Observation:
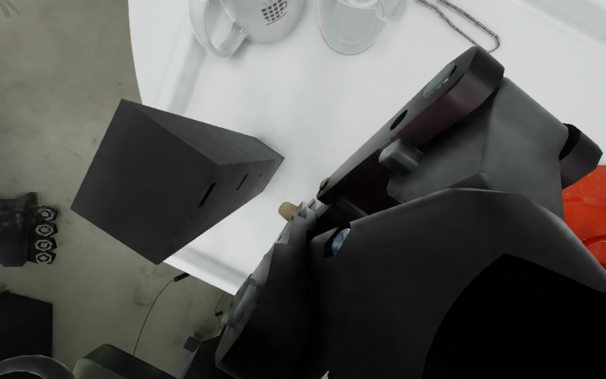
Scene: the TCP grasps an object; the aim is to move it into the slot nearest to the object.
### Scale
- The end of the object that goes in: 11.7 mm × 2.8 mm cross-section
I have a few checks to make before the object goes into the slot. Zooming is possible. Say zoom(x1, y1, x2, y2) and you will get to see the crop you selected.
zoom(220, 140, 320, 240)
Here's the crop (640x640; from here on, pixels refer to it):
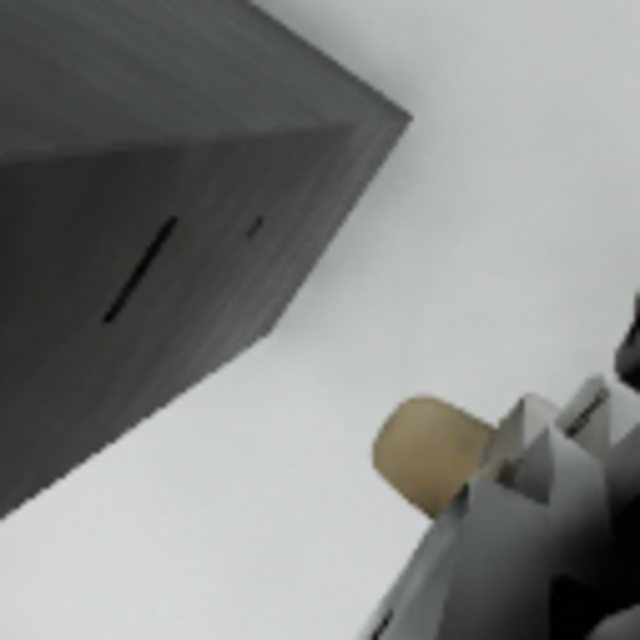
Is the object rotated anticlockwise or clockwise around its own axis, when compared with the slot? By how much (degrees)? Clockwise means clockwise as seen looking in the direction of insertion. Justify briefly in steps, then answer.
Across its leading end, its midline runs from (360, 455) to (410, 385)
Matched to the slot, that would run from (361, 453) to (410, 387)
So it's rolled about 16° clockwise
Final answer: 16 degrees clockwise
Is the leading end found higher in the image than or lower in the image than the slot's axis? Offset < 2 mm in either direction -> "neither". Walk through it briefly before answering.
Leading end at (385, 420), slot at (140, 270)
Gap along the axis ≈ 28.5 mm
Pushed straight in, it lands at (146, 255)
Its miss has a component of 15.4 px toward the top of the picture
Scale that way ≈ 10.23 px/mm
Offset = 15.4 / 10.23 = 1.5 mm
Final answer: neither
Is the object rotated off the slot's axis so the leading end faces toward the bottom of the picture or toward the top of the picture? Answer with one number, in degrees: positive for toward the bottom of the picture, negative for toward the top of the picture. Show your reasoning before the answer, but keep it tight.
Leading end at (385, 420)
10 mm back along its center line: (467, 478)
If it were straight, that would be at (468, 477)
The difference has a component of 1.4 px toward the bottom of the picture
At about 10.13 px/mm, that's 1.4 / 10.13 = 0.1 mm
Its tail end leans asin(0.1 / 10) = 1° that way, so its leading end points toward the top of the picture
Final answer: -1
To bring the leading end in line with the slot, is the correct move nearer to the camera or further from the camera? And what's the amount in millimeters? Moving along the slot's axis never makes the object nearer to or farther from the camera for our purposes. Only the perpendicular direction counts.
Can't tell exactly from this view: probably between 5.0 mm nearer and 5.0 mm further. I'd look again from closer, or from another side.
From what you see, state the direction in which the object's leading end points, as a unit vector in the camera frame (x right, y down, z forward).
[-0.81, -0.58, -0.06]
